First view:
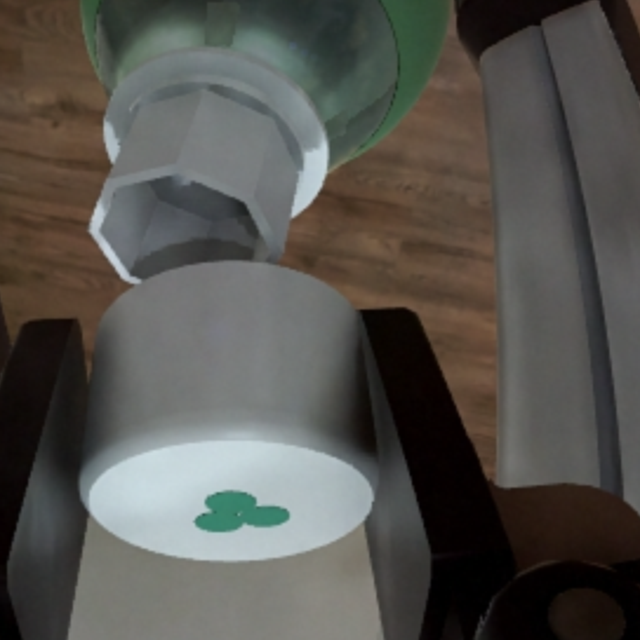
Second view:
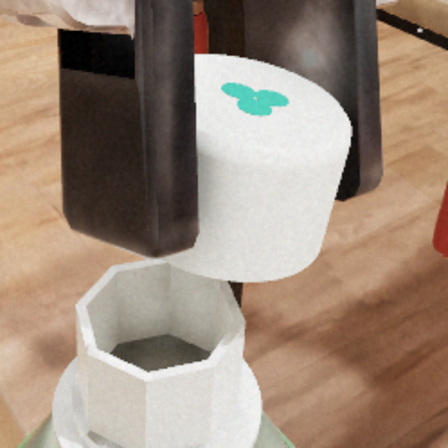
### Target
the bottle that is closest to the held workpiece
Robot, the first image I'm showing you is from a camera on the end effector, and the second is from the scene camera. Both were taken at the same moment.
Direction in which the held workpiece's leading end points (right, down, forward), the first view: [0.04, -0.73, 0.68]
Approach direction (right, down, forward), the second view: [-0.05, 0.88, 0.47]
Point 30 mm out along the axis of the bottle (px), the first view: (109, 451)
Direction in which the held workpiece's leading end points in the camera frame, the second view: [-0.21, 0.92, 0.34]
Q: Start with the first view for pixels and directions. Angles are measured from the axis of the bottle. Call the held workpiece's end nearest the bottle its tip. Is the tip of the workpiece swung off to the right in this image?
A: No.
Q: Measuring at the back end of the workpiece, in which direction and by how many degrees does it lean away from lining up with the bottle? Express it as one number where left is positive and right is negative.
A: -12°
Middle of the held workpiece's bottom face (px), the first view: (230, 354)
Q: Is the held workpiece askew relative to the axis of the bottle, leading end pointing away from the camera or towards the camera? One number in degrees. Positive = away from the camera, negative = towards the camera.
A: +3
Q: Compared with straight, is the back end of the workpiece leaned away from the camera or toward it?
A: Toward the camera
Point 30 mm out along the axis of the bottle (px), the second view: (163, 143)
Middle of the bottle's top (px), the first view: (183, 242)
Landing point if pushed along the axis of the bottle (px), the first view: (254, 261)
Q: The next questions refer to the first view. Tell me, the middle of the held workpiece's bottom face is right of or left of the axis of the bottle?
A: Right
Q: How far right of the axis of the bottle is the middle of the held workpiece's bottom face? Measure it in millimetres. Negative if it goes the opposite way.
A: +9.1
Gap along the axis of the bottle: 14.4 mm
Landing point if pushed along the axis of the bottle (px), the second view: (215, 291)
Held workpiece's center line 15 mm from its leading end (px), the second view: (241, 123)
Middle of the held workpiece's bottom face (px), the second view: (219, 216)
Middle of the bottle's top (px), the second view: (160, 312)
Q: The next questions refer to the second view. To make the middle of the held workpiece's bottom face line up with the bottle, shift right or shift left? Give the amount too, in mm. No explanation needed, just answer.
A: Left, 7.9 mm
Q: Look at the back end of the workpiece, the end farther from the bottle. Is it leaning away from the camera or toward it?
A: Away
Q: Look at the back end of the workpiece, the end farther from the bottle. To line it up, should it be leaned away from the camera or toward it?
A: Toward it
